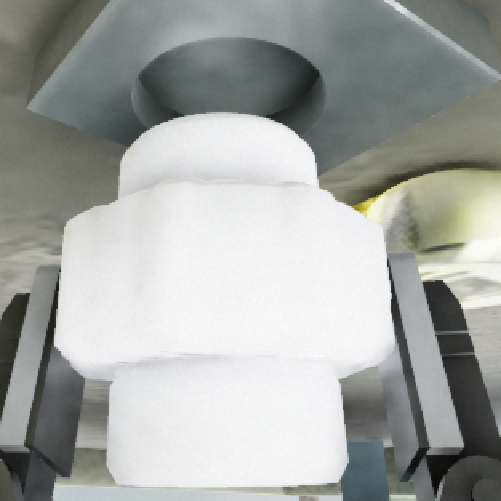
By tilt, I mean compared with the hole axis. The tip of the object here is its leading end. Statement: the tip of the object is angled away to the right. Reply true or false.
false

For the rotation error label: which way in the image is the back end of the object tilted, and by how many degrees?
Right, 2°

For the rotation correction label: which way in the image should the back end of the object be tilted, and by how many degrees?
Left, 2°

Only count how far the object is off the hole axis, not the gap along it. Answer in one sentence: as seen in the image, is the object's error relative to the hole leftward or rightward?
Its error is leftward.

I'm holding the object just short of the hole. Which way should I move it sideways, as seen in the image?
Right.

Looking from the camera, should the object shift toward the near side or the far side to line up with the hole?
Near side

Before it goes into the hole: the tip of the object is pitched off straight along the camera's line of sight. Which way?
Toward the lens

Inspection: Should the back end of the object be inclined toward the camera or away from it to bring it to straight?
The back end should be inclined 4° toward the camera.
